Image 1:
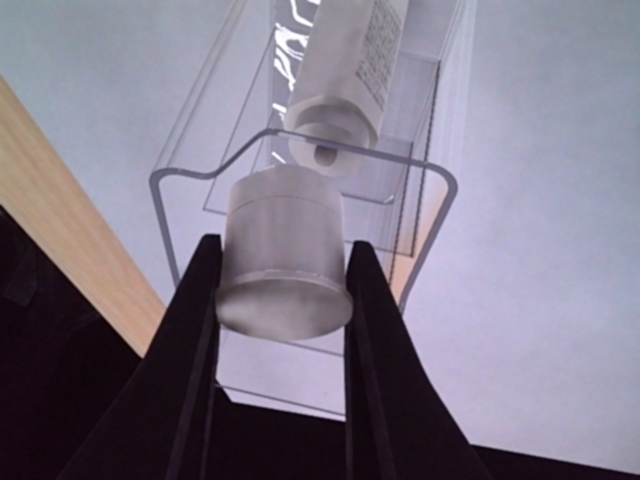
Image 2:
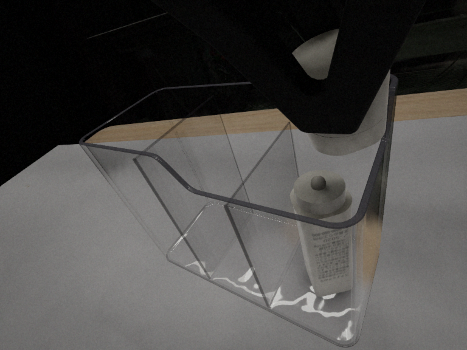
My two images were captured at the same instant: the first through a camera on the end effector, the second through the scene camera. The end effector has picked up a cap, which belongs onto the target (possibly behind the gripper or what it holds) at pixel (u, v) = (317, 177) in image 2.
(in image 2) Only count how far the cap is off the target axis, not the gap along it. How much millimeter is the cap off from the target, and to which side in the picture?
9.4 mm to the right

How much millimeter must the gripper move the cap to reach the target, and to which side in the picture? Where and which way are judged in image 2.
9.4 mm to the left

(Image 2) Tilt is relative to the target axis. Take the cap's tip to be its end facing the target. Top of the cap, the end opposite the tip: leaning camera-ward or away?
Camera-ward

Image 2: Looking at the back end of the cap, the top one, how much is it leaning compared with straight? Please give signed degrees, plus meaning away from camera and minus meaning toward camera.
-11.9°

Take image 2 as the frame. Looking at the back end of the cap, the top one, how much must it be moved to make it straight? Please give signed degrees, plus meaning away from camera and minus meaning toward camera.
+11.9°

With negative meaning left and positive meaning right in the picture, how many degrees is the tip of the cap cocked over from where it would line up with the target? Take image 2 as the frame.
2.9°
